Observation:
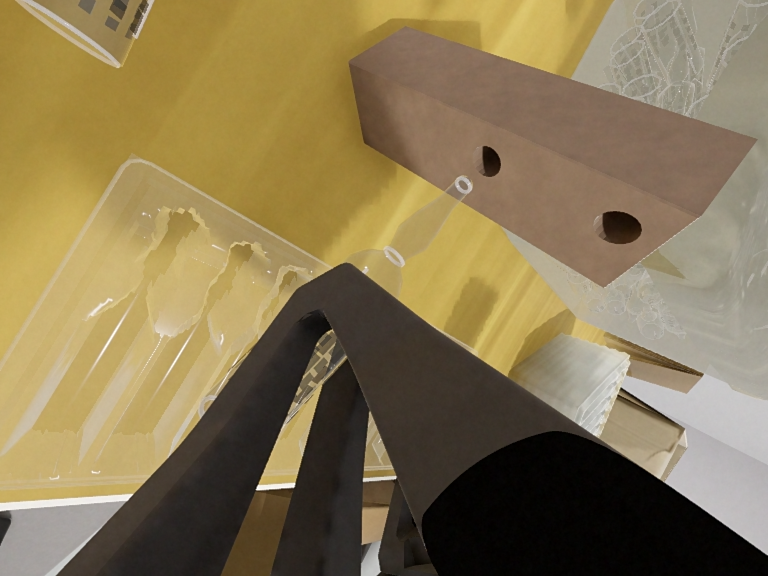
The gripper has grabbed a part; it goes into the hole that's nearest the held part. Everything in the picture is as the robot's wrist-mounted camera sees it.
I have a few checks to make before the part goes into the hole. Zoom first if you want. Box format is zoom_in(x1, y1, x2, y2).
zoom_in(390, 110, 540, 260)
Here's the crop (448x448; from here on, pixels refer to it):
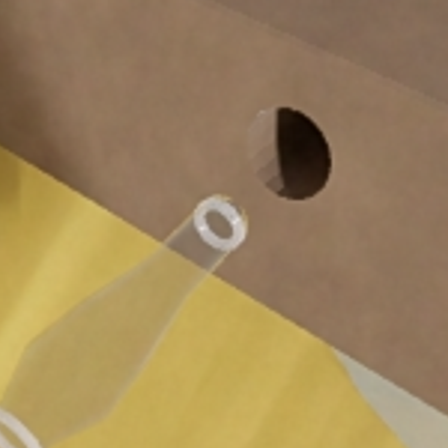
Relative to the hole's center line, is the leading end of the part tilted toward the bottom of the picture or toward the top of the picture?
Up
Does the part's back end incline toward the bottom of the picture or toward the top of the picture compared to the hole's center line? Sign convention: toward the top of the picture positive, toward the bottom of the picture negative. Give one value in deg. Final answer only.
-4
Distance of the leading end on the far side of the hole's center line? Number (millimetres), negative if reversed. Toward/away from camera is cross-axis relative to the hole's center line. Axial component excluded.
4
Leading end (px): (238, 204)
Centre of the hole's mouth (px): (287, 155)
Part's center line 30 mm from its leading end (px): (27, 422)
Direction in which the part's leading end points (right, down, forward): [0.67, -0.71, 0.22]
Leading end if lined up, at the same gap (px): (258, 180)
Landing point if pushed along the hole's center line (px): (265, 180)
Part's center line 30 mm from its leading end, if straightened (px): (11, 402)
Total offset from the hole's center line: 4 mm
